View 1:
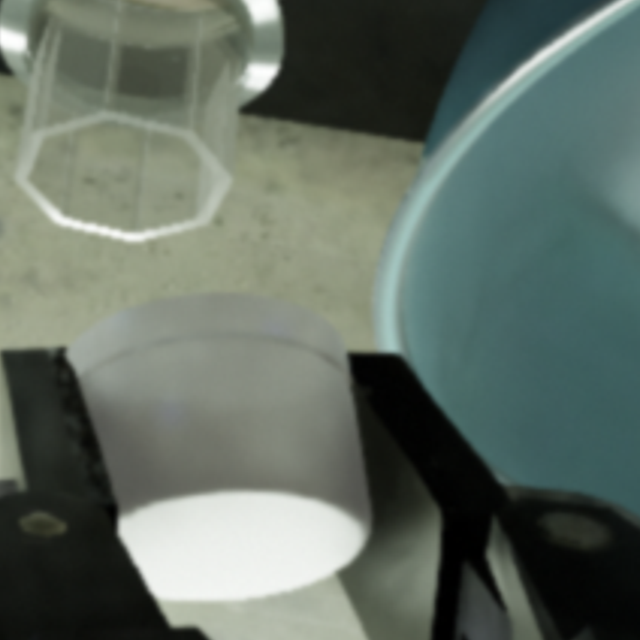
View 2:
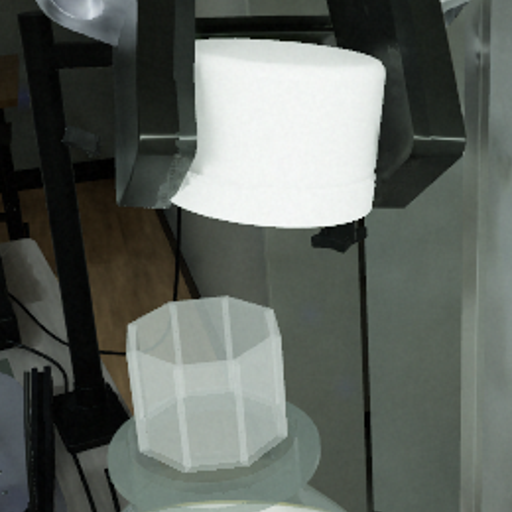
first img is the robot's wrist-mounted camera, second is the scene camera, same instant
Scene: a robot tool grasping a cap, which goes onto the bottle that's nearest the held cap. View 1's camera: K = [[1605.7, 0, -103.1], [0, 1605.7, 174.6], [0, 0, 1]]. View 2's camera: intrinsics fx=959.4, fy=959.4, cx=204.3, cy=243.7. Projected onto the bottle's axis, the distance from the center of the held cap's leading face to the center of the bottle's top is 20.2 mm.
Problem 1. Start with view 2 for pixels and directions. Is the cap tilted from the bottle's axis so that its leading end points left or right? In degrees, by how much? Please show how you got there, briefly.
Leading end at [265, 196]
10 mm back along its center line: [272, 125]
If it were straight, that would be at [261, 126]
The difference has a component of 11.6 px right
At about 7.41 px/mm, that's 11.6 / 7.41 = 1.6 mm
Its tail end leans asin(1.6 / 10) = 9° that way, so its leading end points left
Final answer: Left, 9 deg
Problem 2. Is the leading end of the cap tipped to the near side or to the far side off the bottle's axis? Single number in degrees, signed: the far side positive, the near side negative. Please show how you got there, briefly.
Leading end at [265, 196]
10 mm back along its center line: [272, 125]
If it were straight, that would be at [261, 126]
The difference has a component of 1.4 px to the far side
At about 2.03 px/mm, that's 1.4 / 2.03 = 0.7 mm
Its tail end leans asin(0.7 / 10) = 4° that way, so its leading end points to the near side
Final answer: -4
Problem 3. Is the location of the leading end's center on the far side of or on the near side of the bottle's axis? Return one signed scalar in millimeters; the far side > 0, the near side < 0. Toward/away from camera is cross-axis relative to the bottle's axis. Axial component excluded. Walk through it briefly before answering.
View 2: leading end at [265, 196], bottle at [201, 329]
View 1: leading end at [200, 367], bottle at [121, 179]
Let g be the gap along the axis, d the offset away from view 2's camera, and s the offset to the right in view 2
s ≈ 10.7 mm
In view 2 it looks 17.5 mm out along the axis: 0.89 g + 0.46 d - 0.02 s = 17.5
In view 1 it looks 18.2 mm out along the axis: 0.82 g - 0.56 d + 0.14 s = 18.2
Solving: g = 20.1 mm, d = -0.4 mm
Final answer: -0.4
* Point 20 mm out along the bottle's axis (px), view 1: [102, 338]
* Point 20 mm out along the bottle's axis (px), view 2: [189, 202]
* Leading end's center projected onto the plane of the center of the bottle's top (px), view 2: [274, 325]
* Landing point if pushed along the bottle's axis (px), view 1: [213, 205]
